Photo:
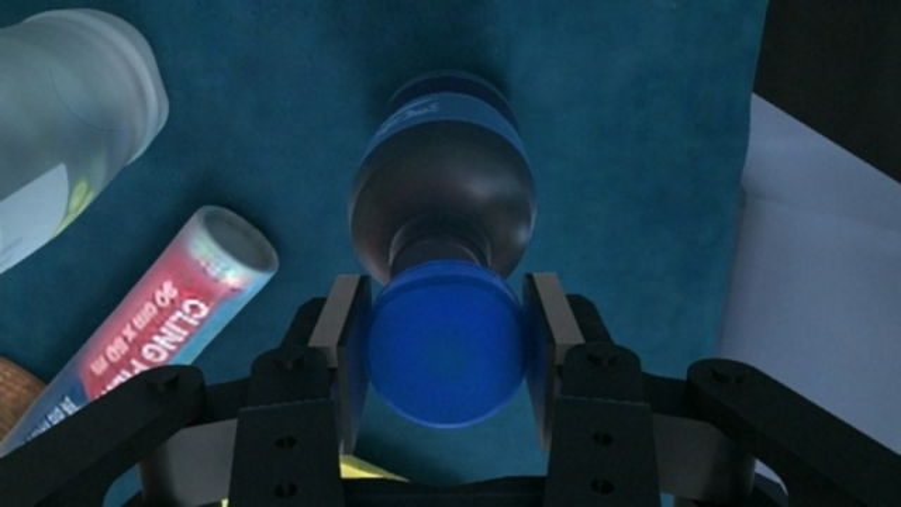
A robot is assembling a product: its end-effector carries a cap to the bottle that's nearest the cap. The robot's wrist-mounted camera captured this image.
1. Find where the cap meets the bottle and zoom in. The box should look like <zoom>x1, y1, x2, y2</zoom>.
<zoom>240, 90, 630, 480</zoom>
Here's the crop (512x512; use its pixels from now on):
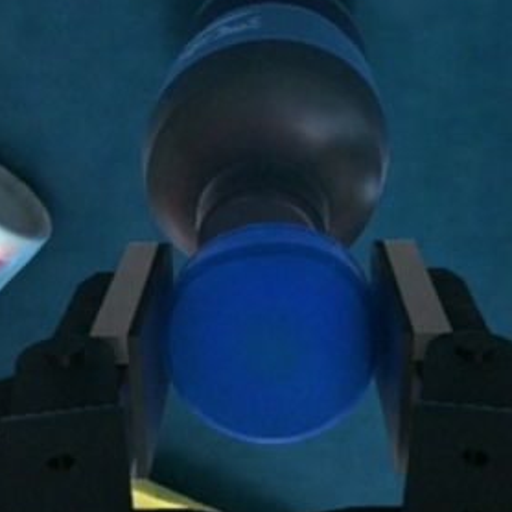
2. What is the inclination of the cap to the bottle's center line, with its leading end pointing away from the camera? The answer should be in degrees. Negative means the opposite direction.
17.3
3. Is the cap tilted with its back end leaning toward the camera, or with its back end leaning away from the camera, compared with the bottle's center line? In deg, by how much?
17.3 degrees toward
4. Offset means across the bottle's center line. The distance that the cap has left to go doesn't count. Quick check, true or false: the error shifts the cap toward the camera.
True
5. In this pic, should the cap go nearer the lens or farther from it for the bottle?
Farther
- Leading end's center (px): (271, 317)
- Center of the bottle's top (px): (262, 249)
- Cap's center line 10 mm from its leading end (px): (271, 334)
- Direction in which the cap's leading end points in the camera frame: [-0.02, -0.16, 0.99]
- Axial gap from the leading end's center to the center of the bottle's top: 38.1 mm
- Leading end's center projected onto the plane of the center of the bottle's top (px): (270, 215)
